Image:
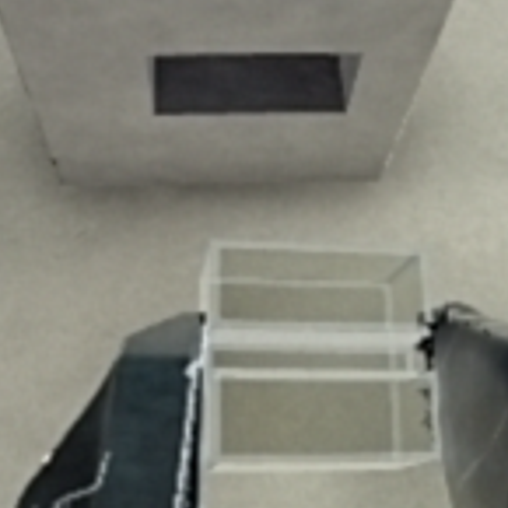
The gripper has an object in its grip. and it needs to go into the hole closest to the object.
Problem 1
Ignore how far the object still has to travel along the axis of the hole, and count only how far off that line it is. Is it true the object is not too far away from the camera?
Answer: No
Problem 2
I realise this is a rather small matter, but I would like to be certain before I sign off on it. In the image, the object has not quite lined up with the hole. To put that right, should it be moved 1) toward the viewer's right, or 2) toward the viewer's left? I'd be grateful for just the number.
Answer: 2
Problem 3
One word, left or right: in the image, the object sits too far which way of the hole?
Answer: right
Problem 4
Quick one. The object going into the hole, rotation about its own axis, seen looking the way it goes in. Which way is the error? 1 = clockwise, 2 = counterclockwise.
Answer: 1
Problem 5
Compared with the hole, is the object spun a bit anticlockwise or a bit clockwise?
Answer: clockwise
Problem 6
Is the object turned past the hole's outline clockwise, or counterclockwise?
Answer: clockwise
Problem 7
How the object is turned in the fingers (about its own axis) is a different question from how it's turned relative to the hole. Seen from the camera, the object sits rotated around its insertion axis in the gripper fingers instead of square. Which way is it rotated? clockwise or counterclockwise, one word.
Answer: clockwise
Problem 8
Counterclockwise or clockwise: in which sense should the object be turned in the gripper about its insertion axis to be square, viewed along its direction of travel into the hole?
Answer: Counterclockwise
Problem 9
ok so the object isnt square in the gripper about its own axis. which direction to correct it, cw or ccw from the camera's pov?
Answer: ccw
